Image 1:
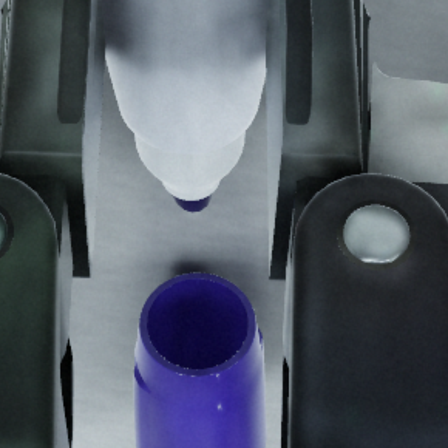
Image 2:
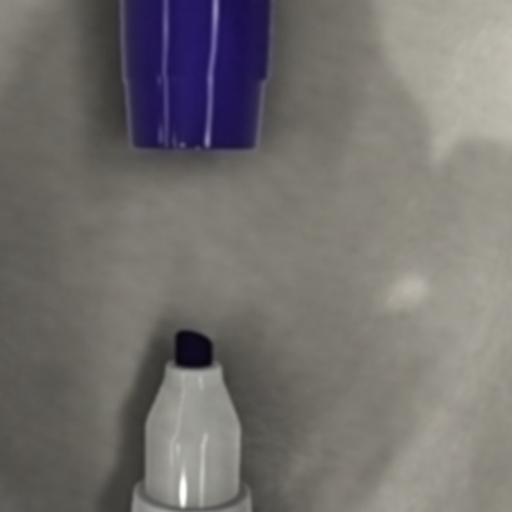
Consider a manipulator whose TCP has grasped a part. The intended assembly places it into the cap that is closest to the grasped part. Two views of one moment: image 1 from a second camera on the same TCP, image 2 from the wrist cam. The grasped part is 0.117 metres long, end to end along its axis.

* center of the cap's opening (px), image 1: [197, 323]
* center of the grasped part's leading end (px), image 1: [195, 202]
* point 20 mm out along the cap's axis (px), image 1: [194, 235]
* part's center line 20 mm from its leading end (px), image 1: [192, 109]
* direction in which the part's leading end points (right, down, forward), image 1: [0.03, 0.62, 0.79]
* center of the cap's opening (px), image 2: [194, 148]
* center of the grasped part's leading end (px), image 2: [190, 328]
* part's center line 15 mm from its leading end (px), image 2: [189, 443]
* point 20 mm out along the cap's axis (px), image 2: [192, 319]
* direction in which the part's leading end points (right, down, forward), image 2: [0.01, -1.00, -0.09]
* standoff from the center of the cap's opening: 21.9 mm
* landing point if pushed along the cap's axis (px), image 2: [192, 148]
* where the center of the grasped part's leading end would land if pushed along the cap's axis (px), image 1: [198, 300]

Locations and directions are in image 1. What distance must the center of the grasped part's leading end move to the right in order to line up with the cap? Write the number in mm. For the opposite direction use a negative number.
-0.2

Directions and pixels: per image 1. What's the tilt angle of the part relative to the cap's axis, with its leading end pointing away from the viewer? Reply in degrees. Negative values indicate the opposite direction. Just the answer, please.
4

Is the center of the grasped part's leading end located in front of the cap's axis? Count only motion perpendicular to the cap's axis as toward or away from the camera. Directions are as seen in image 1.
no

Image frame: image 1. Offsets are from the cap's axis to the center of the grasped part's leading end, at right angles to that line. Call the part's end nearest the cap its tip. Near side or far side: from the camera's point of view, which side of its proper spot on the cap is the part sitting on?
Far side

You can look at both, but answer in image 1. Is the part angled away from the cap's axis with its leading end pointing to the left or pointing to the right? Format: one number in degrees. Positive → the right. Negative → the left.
0
